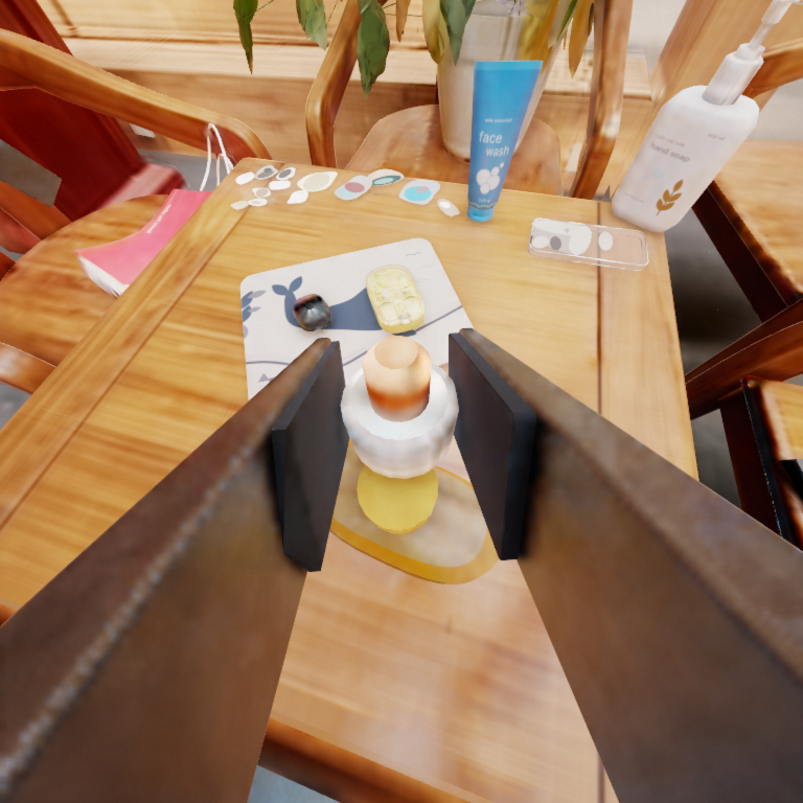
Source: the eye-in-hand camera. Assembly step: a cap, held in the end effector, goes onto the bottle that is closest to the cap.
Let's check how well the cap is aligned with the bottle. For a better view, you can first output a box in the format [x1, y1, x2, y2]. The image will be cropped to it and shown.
[180, 270, 510, 600]
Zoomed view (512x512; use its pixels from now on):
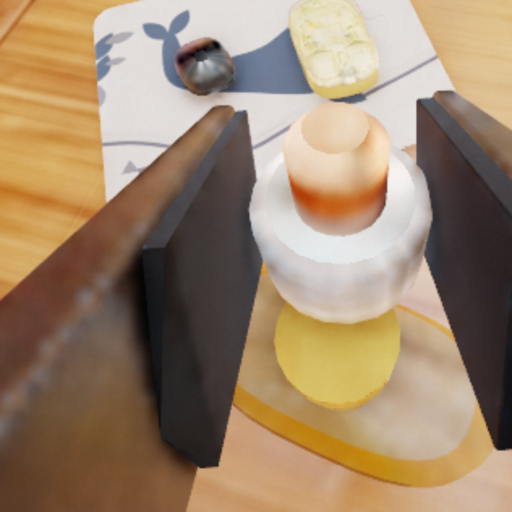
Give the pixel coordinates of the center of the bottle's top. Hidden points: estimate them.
[337, 335]
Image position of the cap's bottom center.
[344, 247]
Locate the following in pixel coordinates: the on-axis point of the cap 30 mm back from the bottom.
[336, 154]
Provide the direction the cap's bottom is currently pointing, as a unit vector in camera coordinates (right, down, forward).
[0.04, 0.53, 0.85]
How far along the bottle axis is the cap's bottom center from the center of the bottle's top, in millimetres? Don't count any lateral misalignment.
Unclear from nearly end-on: about 0 to 11 mm. A look from the side would help.
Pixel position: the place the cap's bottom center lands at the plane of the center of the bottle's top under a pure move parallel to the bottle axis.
[345, 260]
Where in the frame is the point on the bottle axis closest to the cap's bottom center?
[335, 327]
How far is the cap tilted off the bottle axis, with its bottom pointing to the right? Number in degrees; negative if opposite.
-0.9
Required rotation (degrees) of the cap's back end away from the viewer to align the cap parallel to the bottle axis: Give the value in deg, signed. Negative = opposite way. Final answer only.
-5.5
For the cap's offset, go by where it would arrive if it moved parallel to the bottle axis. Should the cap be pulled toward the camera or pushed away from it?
pulled
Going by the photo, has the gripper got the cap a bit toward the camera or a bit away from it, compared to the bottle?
A bit away from the camera, 15.3 mm.
